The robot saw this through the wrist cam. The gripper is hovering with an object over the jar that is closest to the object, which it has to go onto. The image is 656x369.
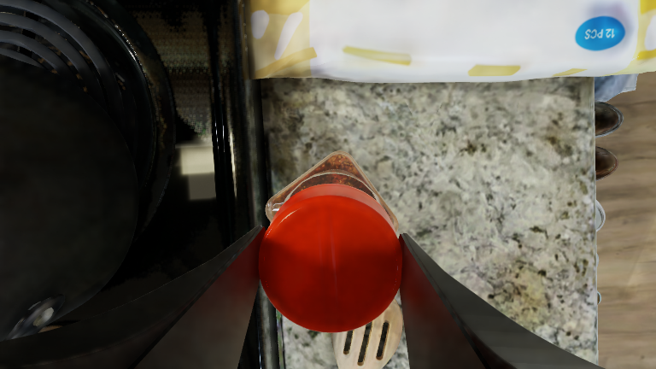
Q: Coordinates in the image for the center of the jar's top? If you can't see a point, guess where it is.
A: (332, 230)
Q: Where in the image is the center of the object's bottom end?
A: (331, 247)
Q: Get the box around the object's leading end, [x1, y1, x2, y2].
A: [267, 183, 396, 306]
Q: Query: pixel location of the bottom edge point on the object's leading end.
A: (331, 306)
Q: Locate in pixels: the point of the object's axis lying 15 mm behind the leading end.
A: (330, 261)
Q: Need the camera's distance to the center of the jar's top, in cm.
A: 15.6 cm
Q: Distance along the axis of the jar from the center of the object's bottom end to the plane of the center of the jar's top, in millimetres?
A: Hard to tell from nearly end-on: roughly 0 to 12 mm. A look from the side would help.
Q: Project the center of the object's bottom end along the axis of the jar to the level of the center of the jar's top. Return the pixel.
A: (331, 245)
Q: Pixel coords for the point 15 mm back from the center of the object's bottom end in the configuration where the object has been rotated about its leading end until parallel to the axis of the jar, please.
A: (331, 256)
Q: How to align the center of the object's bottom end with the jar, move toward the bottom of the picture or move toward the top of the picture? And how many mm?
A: 6.7 mm up
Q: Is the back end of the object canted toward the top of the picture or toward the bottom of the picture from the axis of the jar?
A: Down
